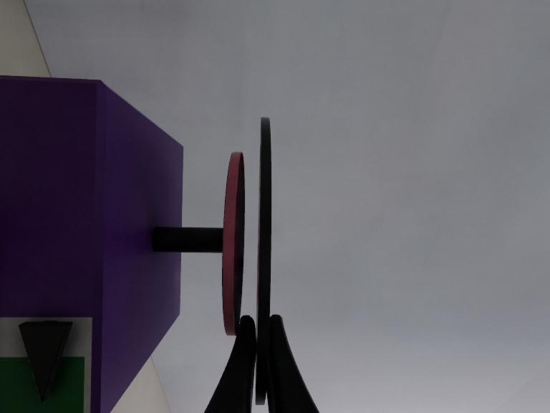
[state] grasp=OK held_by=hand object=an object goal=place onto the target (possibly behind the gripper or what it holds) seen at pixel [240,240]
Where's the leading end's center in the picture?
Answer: (258, 250)
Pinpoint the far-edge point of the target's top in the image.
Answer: (244, 241)
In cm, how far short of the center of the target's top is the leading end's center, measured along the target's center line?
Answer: 0.86 cm
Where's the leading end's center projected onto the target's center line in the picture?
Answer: (258, 240)
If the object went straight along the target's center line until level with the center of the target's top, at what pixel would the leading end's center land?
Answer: (243, 250)
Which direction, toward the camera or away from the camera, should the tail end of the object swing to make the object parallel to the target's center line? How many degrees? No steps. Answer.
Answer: 0 degrees
